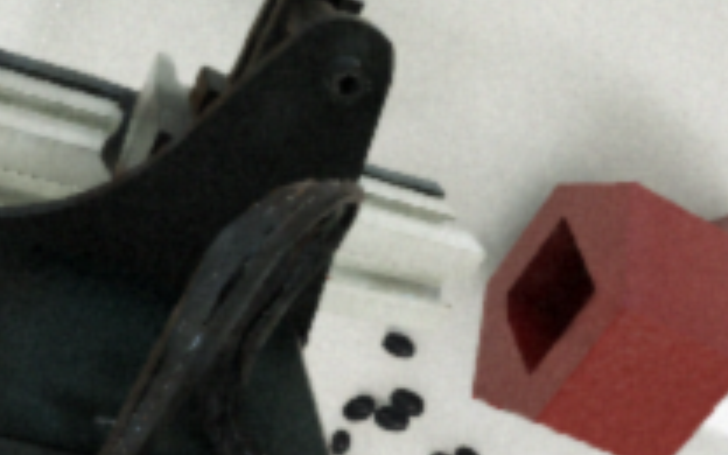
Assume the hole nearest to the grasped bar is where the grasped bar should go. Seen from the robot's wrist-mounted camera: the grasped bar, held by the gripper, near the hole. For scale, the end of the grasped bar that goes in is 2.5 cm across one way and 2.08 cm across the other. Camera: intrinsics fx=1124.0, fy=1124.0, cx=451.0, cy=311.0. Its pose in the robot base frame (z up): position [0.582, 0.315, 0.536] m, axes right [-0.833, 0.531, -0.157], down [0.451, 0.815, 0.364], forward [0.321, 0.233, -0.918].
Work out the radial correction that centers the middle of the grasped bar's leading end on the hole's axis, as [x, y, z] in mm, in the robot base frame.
[-3.3, -1.1, 1.0]
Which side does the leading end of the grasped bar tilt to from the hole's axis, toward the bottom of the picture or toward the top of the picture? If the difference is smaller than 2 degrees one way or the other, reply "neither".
Up
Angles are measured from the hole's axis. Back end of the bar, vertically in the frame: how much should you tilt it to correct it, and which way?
9°, up
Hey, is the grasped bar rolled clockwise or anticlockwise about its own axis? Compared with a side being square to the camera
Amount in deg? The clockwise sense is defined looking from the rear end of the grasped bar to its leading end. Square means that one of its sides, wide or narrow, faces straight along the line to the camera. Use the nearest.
26 degrees clockwise
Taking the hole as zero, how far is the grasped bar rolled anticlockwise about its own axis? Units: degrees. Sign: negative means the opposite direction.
2
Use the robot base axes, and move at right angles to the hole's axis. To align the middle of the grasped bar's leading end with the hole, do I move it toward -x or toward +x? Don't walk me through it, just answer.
-x
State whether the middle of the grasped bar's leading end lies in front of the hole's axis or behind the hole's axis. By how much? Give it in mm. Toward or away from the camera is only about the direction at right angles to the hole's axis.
2.3 mm behind
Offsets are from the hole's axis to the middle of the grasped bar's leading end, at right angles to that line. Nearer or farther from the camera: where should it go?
nearer
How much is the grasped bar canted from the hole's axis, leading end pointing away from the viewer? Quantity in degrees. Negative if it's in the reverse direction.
16
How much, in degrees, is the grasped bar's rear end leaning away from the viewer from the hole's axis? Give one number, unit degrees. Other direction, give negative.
-16
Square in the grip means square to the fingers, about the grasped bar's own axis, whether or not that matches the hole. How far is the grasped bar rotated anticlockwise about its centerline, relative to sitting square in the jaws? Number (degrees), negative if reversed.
-1
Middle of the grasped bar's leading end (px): (437, 257)
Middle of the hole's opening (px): (547, 294)
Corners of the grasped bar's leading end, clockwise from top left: (436, 181), (492, 250), (439, 336), (388, 263)
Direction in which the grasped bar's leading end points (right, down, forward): [0.76, 0.16, 0.63]
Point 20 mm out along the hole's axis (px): (466, 255)
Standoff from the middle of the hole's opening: 24.6 mm
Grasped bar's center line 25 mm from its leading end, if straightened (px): (327, 205)
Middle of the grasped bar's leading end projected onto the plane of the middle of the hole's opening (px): (536, 304)
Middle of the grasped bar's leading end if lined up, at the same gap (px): (447, 246)
